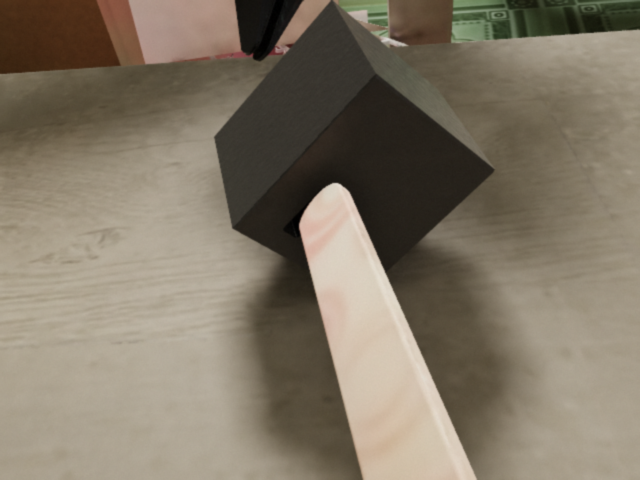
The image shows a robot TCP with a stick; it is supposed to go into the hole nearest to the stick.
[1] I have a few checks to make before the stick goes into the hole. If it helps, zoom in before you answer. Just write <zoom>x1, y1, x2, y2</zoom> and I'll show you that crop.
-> <zoom>180, 20, 500, 340</zoom>
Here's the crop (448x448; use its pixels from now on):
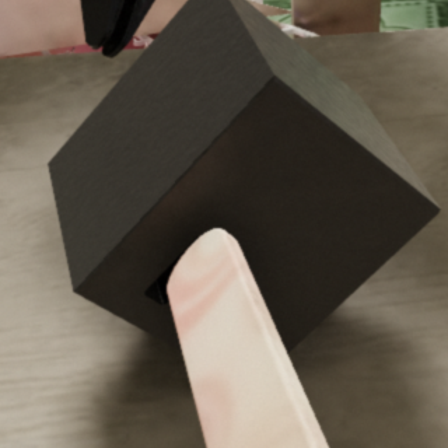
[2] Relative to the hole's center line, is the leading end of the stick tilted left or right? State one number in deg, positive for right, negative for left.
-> 1
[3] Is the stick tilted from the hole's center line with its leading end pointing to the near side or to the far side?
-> far side
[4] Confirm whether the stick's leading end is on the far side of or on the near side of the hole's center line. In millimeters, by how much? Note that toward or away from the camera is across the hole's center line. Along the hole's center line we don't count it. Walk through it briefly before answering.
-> Leading end at (197, 252), hole at (181, 271)
Gap along the axis ≈ 8.7 mm
Pushed straight in, it lands at (186, 223)
Its miss has a component of 42.8 px to the near side
Scale that way ≈ 4.43 px/mm
Offset = 42.8 / 4.43 = 9.7 mm
Final answer: near side, 9.7 mm
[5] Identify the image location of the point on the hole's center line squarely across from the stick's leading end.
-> (191, 300)
